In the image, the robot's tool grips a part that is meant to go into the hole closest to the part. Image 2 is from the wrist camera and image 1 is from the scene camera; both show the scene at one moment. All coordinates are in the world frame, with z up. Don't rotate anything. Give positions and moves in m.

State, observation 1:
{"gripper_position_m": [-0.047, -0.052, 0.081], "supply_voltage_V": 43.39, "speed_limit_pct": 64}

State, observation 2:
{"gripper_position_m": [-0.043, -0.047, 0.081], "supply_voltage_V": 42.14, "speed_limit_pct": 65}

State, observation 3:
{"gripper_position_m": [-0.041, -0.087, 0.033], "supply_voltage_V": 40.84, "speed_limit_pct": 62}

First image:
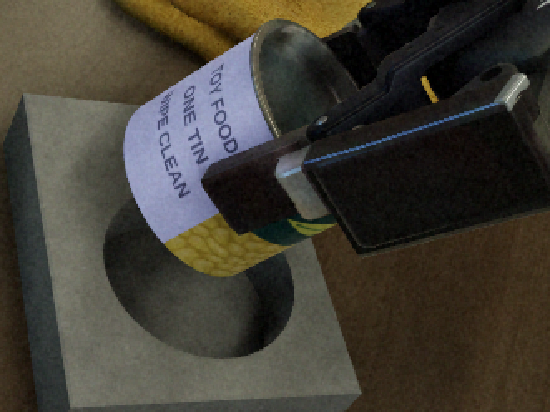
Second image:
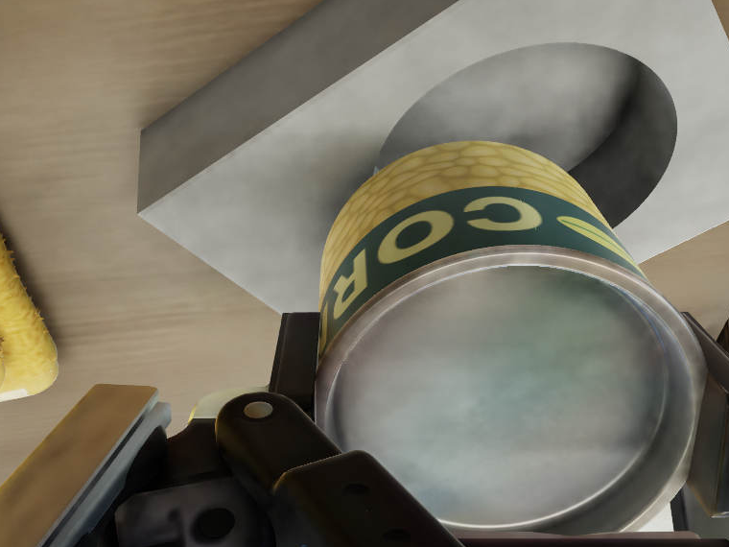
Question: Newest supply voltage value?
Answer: 40.84 V

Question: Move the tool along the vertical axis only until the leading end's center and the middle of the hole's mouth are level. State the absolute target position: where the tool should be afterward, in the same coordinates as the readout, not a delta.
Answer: [-0.041, -0.087, 0.018]

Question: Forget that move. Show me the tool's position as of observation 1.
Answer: [-0.047, -0.052, 0.081]

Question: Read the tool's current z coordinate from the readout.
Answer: 0.033
